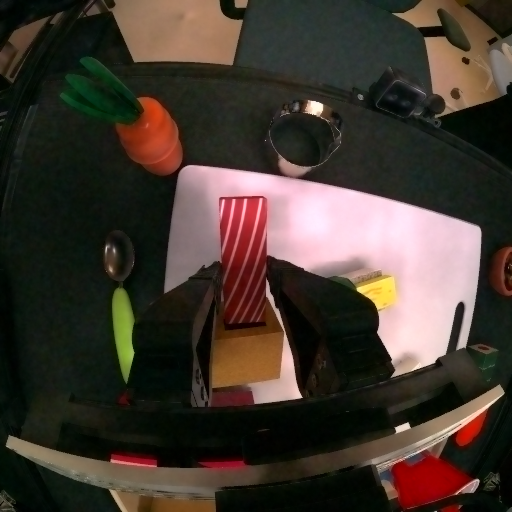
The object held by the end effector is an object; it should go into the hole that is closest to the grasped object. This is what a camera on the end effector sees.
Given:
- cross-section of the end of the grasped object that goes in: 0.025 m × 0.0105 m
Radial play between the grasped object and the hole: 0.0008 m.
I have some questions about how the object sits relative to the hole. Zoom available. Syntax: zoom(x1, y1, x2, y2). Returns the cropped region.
zoom(180, 190, 380, 390)
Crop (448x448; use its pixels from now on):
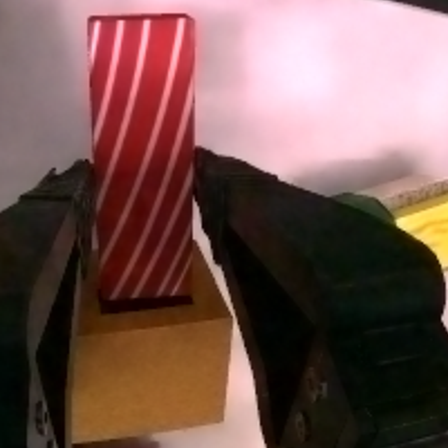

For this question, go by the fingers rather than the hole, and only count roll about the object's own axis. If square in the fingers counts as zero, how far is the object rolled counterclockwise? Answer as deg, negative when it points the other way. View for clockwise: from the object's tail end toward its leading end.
+2.7

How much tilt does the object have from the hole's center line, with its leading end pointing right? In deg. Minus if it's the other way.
-0.1

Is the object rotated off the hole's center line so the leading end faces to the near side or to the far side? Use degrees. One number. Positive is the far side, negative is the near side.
-2.3
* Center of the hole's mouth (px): (144, 296)
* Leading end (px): (145, 288)
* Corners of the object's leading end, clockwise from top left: (100, 281), (184, 275), (191, 295), (102, 302)
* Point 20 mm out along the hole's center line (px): (143, 238)
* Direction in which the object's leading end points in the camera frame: [0.00, 0.94, 0.35]
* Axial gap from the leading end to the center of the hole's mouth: 3 mm
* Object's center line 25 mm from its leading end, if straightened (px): (143, 212)
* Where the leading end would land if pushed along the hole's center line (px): (145, 296)
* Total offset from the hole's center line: 0 mm
